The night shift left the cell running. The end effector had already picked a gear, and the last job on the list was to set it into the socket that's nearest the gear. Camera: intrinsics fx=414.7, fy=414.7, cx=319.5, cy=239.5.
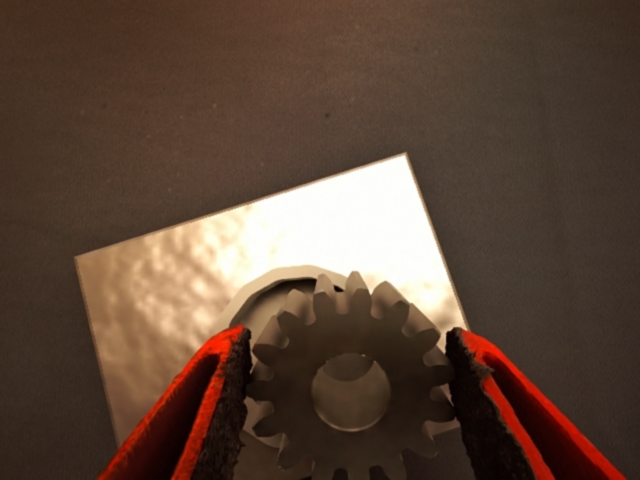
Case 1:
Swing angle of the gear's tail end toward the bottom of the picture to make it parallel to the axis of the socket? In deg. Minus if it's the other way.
-10

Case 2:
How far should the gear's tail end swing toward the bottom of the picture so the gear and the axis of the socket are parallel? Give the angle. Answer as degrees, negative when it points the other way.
-10

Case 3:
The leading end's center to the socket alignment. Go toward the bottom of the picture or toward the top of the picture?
Down

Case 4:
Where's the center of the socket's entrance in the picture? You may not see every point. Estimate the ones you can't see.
(300, 355)

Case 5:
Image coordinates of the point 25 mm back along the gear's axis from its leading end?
(350, 391)

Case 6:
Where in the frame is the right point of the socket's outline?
(379, 355)

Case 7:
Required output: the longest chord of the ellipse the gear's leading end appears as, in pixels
164 px

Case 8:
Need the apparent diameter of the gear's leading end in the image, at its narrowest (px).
160 px

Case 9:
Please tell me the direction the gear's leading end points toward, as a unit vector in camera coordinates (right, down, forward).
[0.02, -0.05, 1.00]

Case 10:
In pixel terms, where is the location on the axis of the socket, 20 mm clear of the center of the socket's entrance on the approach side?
(294, 366)

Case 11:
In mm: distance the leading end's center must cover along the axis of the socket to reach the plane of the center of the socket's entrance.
Unclear from nearly end-on: probably 10 to 25 mm. A look from the side would help.

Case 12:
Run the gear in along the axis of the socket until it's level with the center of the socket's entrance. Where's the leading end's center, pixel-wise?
(344, 342)
